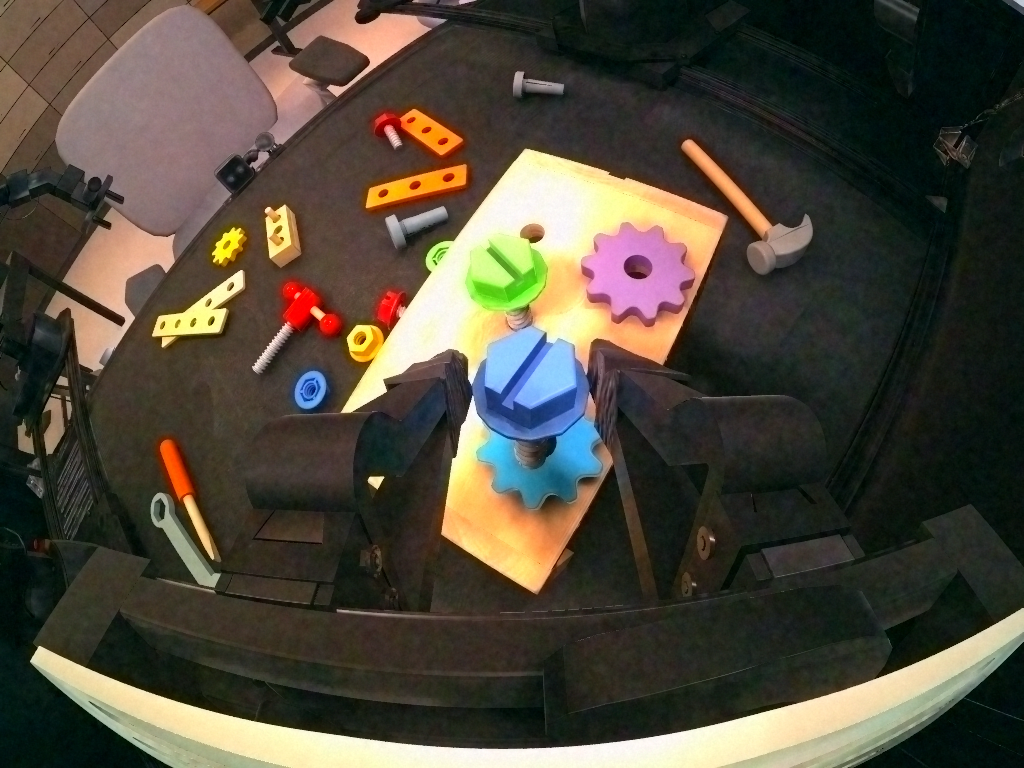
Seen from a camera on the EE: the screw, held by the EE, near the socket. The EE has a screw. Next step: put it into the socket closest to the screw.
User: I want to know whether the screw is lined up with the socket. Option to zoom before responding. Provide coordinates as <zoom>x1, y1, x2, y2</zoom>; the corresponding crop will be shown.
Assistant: <zoom>450, 360, 610, 520</zoom>
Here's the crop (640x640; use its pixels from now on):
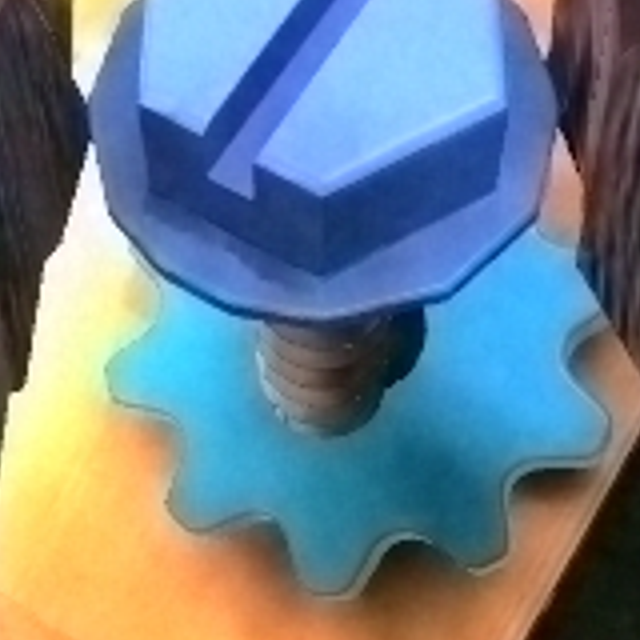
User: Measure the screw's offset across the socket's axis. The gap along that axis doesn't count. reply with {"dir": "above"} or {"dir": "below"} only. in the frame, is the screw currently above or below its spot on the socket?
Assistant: {"dir": "below"}
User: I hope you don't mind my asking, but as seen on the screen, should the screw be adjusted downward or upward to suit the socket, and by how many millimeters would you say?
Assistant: Upward, 7.7 mm
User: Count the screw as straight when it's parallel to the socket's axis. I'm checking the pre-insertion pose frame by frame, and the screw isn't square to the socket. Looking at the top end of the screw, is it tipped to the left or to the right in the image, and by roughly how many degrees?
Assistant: To the right, about 9.2°
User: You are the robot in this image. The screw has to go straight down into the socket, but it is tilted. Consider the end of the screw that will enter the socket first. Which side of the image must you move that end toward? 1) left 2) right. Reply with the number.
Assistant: 2
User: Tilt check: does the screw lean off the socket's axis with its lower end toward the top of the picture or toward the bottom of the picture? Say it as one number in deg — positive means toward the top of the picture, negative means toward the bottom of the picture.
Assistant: -15.2
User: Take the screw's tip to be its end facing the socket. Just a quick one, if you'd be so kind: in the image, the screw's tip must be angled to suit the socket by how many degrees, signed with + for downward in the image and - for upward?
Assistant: -15.2°
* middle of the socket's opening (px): (361, 330)
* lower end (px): (326, 388)
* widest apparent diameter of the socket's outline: 131 px
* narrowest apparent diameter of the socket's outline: 126 px
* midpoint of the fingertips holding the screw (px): (316, 6)
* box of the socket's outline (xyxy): [296, 266, 425, 394]
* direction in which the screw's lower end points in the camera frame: [0.03, 0.55, 0.83]
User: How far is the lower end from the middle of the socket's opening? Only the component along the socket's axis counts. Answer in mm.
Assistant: Unclear from nearly end-on: roughly 6 to 25 mm. A side view would settle it.
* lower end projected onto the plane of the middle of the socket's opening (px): (344, 405)
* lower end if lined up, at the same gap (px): (344, 308)
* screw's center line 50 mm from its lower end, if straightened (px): (210, 275)
